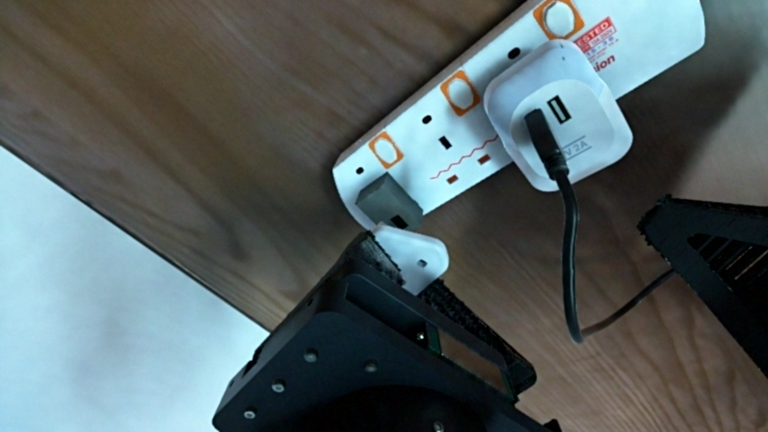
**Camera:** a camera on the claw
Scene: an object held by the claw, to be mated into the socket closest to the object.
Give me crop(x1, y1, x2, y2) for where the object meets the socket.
crop(320, 160, 420, 260)
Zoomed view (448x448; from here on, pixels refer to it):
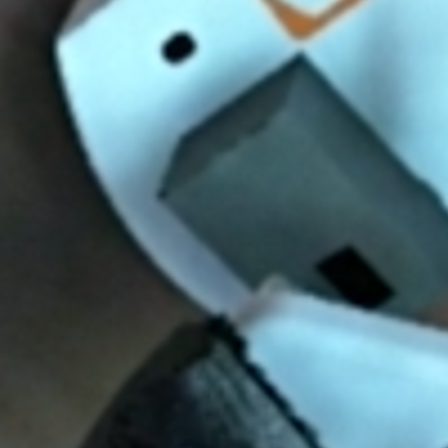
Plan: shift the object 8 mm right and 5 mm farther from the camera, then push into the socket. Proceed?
Not yet. Roll the object 14.6° clockwise, as seen from its tail end. Then make that move, and slide it straight in.
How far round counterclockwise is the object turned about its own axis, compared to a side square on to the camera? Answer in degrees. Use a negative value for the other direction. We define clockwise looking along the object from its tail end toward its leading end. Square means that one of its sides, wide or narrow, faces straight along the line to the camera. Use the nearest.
-23.4
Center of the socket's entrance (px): (355, 280)
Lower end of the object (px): (291, 291)
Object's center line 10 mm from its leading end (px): (280, 337)
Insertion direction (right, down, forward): [0.16, -0.59, 0.79]
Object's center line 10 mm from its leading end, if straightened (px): (279, 338)
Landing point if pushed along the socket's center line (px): (305, 238)
